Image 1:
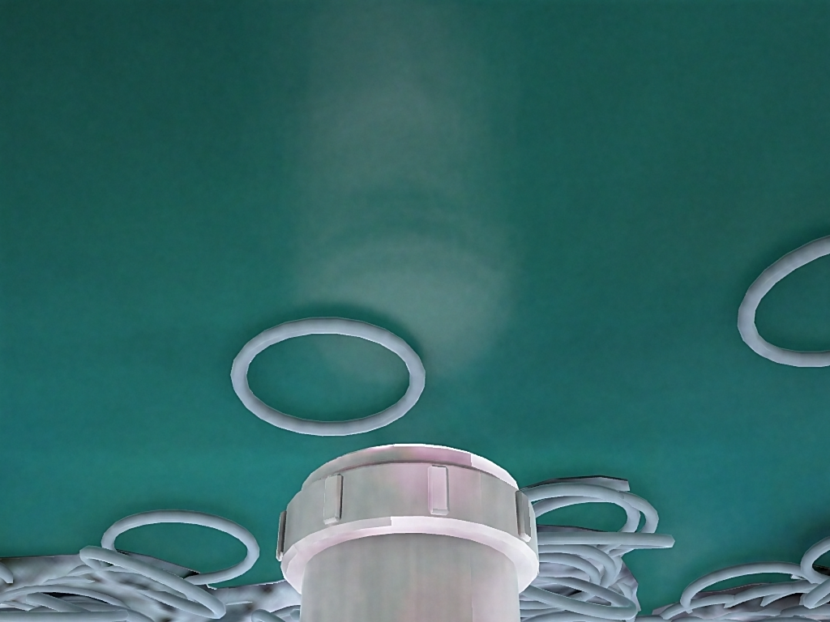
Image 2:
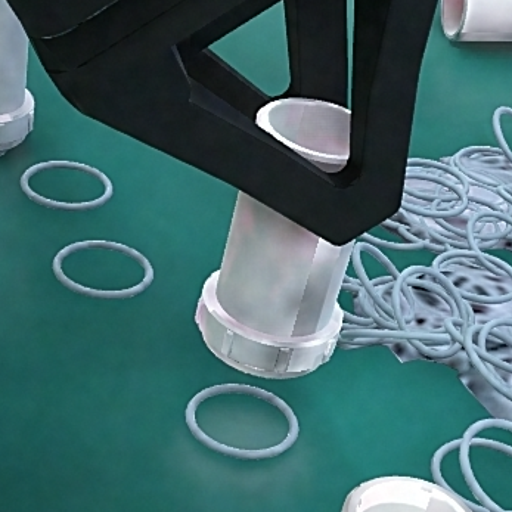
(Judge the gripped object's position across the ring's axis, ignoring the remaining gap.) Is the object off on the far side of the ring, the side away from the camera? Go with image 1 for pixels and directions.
Yes
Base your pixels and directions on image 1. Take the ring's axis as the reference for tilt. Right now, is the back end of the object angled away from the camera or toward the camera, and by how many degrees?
Away from the camera, 3 degrees
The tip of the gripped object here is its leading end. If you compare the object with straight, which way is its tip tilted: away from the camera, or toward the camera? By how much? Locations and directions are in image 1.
Toward the camera, 3 degrees
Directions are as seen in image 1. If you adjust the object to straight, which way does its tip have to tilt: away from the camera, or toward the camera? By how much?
Away from the camera, 3 degrees
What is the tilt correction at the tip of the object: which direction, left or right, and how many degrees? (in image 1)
Left, 2°
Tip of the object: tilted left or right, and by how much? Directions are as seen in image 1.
Right by 2°
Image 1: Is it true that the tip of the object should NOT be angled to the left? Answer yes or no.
no
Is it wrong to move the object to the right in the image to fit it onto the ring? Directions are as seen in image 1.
Yes
